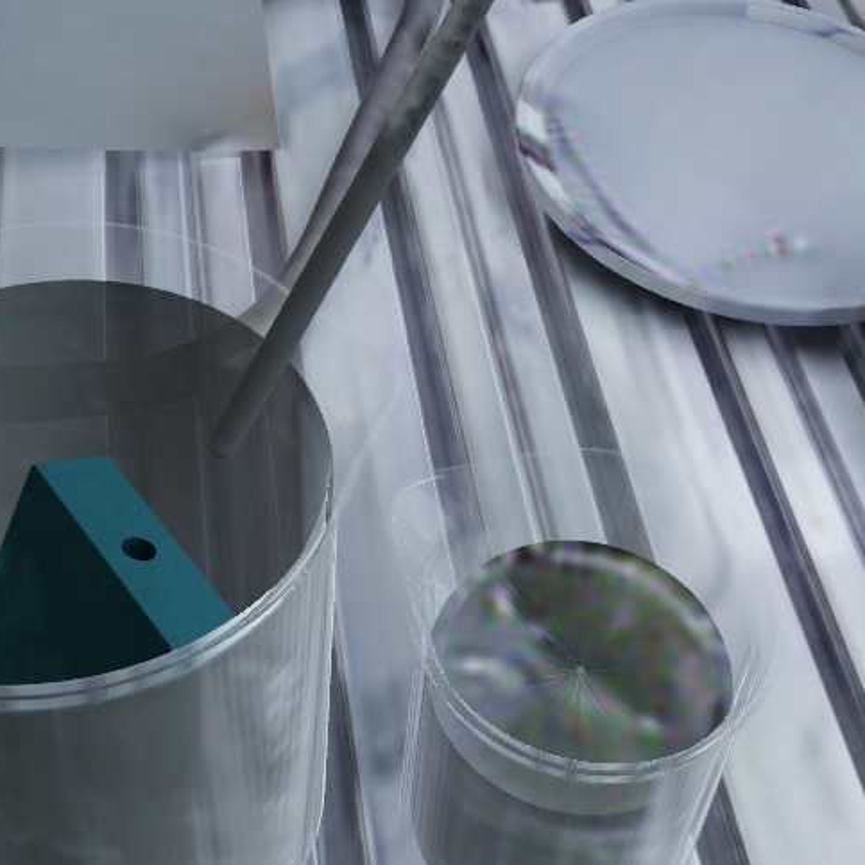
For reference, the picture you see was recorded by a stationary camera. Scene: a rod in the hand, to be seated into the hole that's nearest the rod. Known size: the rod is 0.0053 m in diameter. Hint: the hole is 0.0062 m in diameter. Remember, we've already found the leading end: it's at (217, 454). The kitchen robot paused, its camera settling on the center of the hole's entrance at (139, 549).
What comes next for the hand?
Swing the rod's rear end 6° left, pivoting on its leading end. Shift the rod 0.006 m left and 0.001 m to the near side. Then push it straight in.
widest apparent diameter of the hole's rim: 36 px
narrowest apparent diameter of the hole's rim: 22 px
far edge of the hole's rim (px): (143, 539)
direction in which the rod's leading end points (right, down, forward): [-0.50, 0.80, 0.33]
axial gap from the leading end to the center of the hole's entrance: 0.023 m
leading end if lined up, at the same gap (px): (182, 444)
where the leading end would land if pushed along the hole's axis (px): (173, 558)
